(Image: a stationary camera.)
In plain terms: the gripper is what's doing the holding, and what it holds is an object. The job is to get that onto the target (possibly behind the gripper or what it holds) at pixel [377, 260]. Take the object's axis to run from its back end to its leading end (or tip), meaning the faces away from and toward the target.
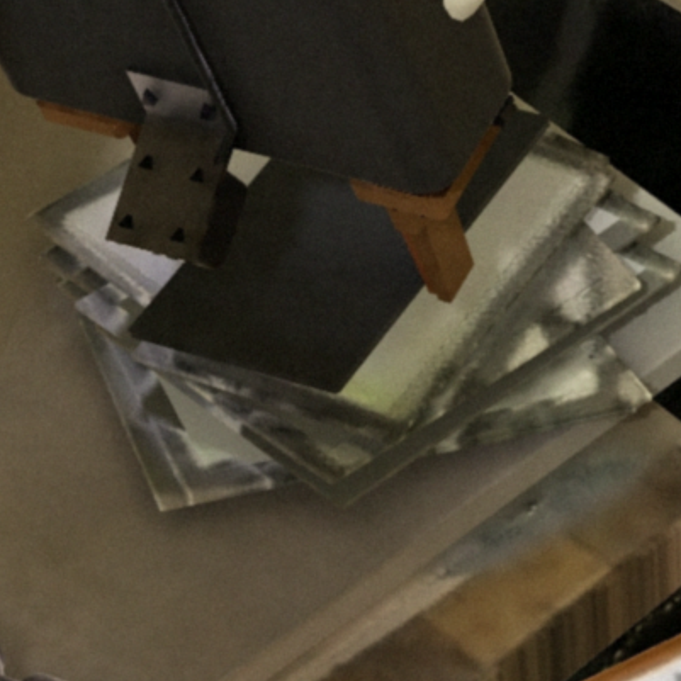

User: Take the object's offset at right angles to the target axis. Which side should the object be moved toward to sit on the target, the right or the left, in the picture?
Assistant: right
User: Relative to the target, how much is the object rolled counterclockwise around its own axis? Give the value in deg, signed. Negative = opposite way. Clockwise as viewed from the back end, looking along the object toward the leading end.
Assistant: 0
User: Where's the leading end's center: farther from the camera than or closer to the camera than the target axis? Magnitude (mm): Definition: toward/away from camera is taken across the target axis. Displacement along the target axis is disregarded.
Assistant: 13 mm closer
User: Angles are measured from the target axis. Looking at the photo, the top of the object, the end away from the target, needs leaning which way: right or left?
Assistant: right
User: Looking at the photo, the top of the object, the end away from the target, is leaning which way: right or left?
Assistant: left
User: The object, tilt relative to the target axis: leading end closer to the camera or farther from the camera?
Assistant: Closer
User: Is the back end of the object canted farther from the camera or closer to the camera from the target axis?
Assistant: Farther
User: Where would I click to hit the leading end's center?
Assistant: (343, 229)
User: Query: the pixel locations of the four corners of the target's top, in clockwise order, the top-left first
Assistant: (360, 80), (618, 169), (396, 454), (129, 352)
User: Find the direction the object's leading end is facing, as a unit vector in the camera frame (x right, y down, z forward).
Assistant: [0.21, 0.73, 0.65]
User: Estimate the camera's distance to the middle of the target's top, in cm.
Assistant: 128.8 cm
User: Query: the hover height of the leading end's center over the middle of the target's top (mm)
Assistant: 25
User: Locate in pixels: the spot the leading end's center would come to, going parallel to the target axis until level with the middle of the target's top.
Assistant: (349, 295)
